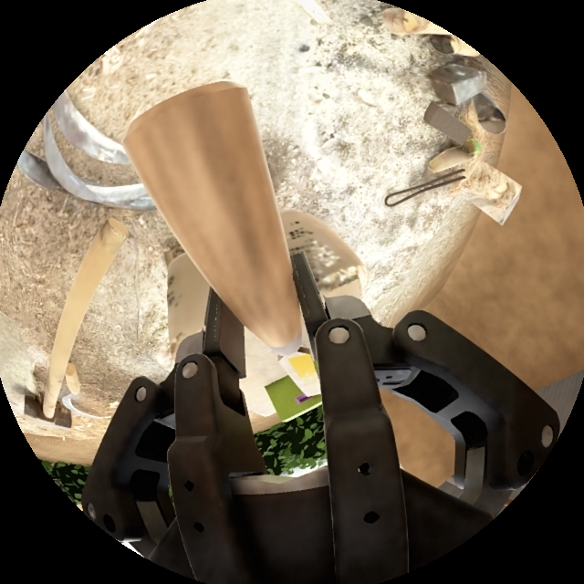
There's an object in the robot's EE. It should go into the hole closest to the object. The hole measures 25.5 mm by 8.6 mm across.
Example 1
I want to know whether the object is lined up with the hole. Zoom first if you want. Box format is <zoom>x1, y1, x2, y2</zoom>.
<zoom>260, 340, 360, 440</zoom>
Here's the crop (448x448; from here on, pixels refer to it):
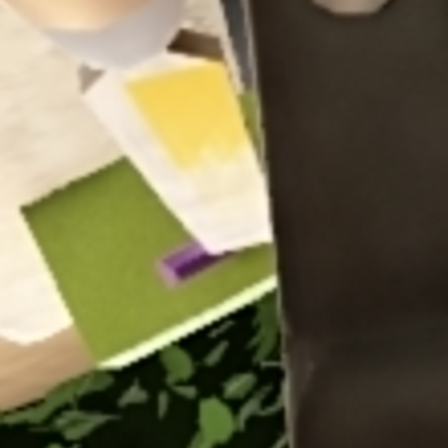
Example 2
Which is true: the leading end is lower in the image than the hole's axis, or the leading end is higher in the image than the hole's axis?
higher
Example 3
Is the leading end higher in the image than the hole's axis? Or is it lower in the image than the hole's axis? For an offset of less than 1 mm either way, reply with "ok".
higher
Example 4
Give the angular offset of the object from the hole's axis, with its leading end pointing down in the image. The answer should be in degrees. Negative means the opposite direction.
1
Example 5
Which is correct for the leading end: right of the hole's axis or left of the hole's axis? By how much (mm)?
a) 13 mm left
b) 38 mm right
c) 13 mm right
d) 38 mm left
c
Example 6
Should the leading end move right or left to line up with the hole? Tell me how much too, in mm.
13 mm left
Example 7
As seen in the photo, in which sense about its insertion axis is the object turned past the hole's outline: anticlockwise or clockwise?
clockwise
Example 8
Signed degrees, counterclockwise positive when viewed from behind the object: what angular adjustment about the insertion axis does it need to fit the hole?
+16
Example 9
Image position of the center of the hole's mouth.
(203,253)
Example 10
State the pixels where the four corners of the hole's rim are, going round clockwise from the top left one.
(161,260), (232,222), (245,245), (173,284)
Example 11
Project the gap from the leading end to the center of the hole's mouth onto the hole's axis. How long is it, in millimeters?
Unclear from nearly end-on: roughly 0 to 22 mm. A look from the side would help.
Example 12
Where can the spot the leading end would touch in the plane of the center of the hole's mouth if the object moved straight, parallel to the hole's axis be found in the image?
(242,240)
